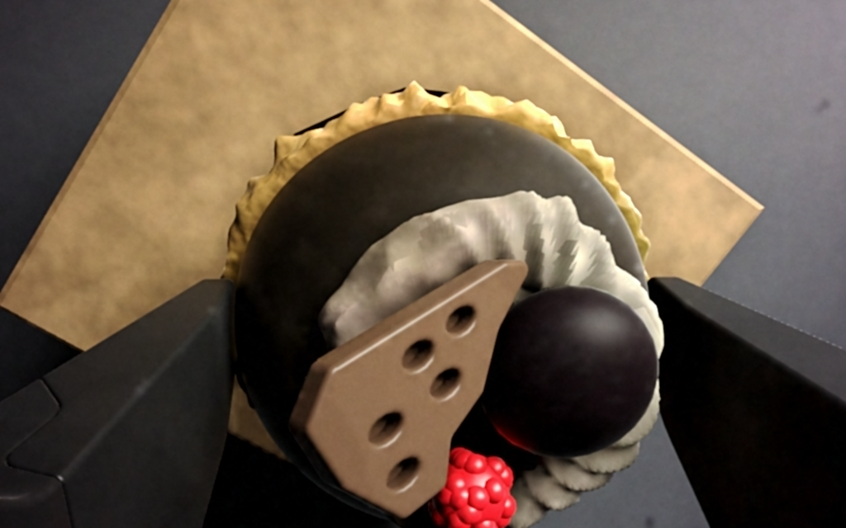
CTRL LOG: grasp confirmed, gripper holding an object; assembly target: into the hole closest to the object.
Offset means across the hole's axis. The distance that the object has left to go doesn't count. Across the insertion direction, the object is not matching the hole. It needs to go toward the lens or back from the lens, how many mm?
Back from the lens, 4.1 mm.
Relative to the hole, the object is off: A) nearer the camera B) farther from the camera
A
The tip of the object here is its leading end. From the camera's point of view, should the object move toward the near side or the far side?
Toward the far side.
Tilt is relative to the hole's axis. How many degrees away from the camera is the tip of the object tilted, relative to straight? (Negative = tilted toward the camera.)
-4°
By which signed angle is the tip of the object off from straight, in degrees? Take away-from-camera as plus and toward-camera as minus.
-4°
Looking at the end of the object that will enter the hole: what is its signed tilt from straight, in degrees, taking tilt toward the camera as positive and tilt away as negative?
4°
